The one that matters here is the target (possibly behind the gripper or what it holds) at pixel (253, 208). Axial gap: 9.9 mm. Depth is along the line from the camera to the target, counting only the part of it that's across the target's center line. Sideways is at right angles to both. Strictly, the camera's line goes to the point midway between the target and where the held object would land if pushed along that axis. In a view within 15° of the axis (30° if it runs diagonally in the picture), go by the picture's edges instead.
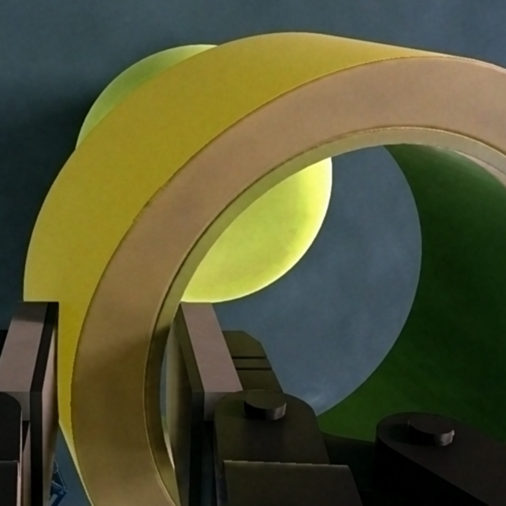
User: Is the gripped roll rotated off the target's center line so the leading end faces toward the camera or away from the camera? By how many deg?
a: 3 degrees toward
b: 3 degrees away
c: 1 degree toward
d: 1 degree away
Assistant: b
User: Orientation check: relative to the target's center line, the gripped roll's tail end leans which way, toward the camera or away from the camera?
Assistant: toward
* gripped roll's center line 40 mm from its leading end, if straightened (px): (361, 349)
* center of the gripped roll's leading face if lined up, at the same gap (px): (272, 221)
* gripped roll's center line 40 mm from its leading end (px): (353, 344)
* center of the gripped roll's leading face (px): (264, 272)
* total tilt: 3 degrees
